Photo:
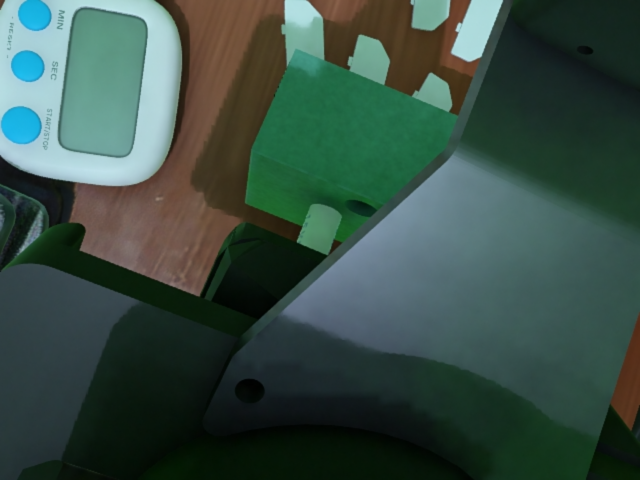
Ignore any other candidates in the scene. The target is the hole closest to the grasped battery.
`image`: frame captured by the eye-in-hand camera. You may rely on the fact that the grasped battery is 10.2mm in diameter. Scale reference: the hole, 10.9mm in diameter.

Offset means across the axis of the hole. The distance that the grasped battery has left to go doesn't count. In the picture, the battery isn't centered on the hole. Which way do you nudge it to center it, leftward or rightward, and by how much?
Rightward, 9.8 mm

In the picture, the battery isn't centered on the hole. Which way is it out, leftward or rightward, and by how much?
Leftward, 9.8 mm

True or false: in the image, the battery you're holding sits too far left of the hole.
True

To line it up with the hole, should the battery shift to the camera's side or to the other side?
the camera's side

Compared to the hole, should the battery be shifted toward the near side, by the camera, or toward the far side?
Toward the near side, 4.9 mm.

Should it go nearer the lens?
Yes
